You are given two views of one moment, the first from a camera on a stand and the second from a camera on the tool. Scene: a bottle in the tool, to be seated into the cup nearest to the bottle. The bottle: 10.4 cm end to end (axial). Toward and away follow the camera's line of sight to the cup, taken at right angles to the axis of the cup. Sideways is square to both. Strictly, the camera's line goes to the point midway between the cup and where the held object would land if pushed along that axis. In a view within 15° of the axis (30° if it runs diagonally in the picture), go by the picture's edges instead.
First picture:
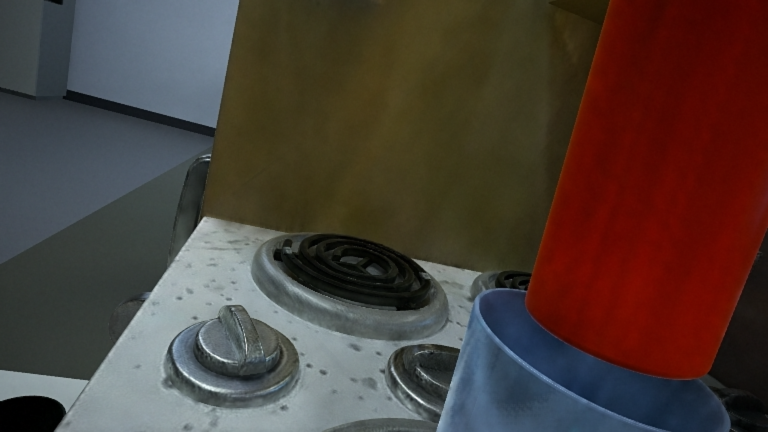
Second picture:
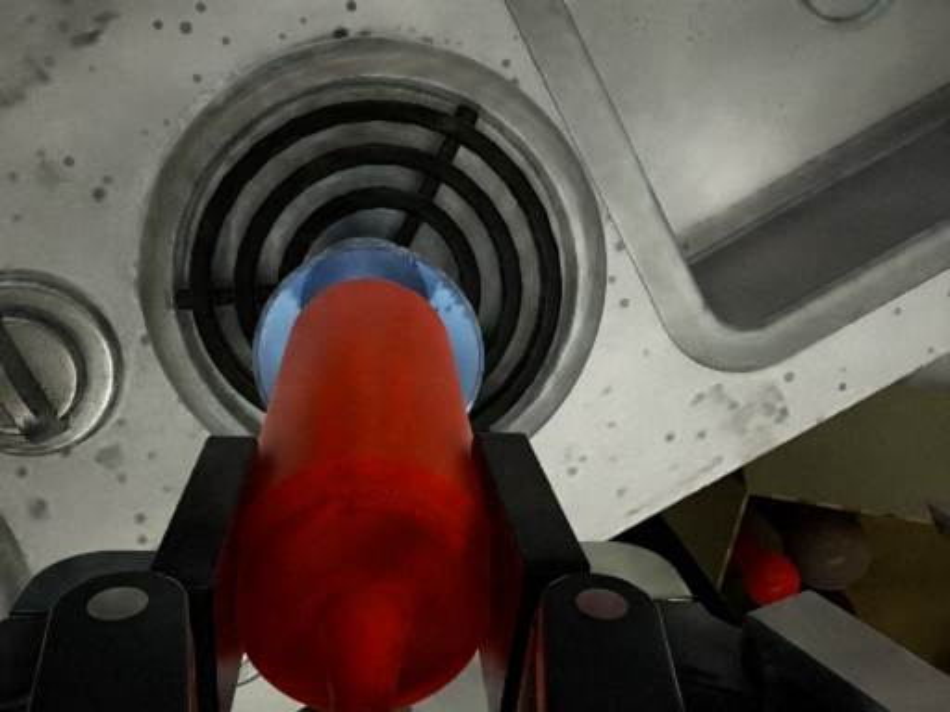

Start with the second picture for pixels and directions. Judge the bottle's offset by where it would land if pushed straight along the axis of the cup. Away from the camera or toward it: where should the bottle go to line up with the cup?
Away from it

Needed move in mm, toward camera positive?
-2.1 mm

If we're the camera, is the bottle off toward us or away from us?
toward us

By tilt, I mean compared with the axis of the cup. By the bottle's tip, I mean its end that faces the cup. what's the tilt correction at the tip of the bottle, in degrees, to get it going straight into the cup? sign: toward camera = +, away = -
-5°
